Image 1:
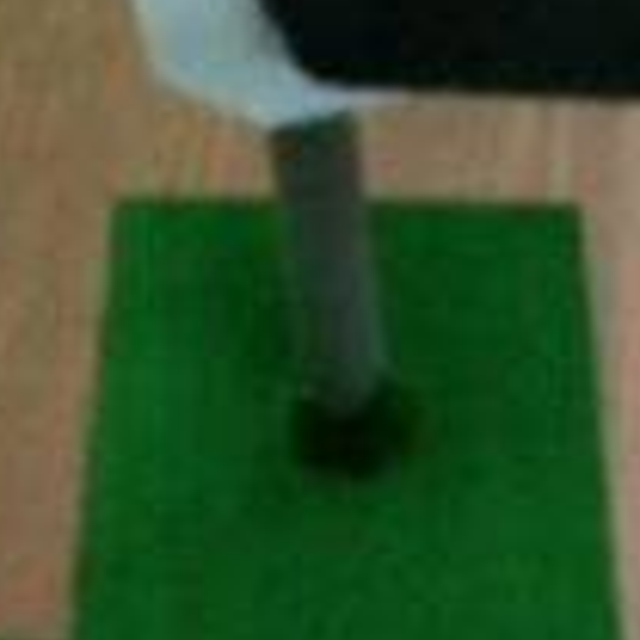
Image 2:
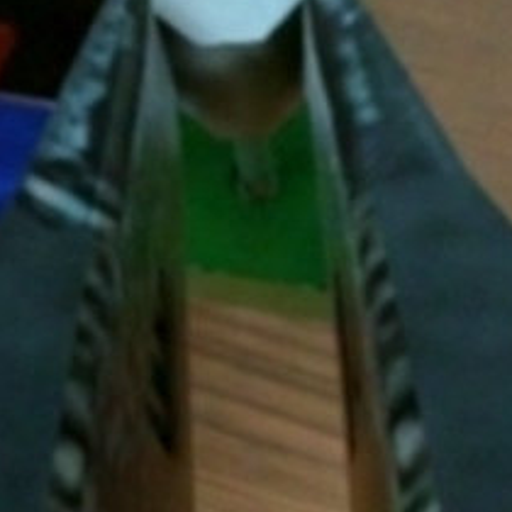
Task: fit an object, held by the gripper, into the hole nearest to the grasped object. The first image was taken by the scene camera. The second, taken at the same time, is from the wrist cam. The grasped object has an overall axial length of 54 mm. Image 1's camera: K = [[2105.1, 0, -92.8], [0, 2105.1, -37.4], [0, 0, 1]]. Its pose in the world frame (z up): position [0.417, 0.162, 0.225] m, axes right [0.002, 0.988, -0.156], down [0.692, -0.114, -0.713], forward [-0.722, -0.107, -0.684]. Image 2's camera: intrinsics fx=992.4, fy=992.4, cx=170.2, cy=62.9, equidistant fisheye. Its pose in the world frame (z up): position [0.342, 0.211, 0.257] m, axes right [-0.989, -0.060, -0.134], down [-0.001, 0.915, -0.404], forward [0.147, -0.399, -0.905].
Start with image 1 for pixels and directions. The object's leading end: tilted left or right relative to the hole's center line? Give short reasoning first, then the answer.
Leading end at (345, 403)
20 mm back along its center line: (317, 173)
If it were straight, that would be at (339, 170)
The difference has a component of 22.1 px left
At about 20.82 px/mm, that's 22.1 / 20.82 = 1.1 mm
Its top leans asin(1.1 / 20) = 3° that way, so its leading end points right
=> right
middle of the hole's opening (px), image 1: (340, 417)
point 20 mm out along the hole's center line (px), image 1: (334, 188)
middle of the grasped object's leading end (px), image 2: (257, 179)
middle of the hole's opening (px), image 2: (257, 180)
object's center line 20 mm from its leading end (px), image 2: (248, 123)
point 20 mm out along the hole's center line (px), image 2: (248, 132)
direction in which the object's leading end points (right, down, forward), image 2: [0.13, 0.45, 0.88]
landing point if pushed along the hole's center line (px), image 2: (257, 182)
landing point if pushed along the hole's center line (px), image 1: (345, 416)
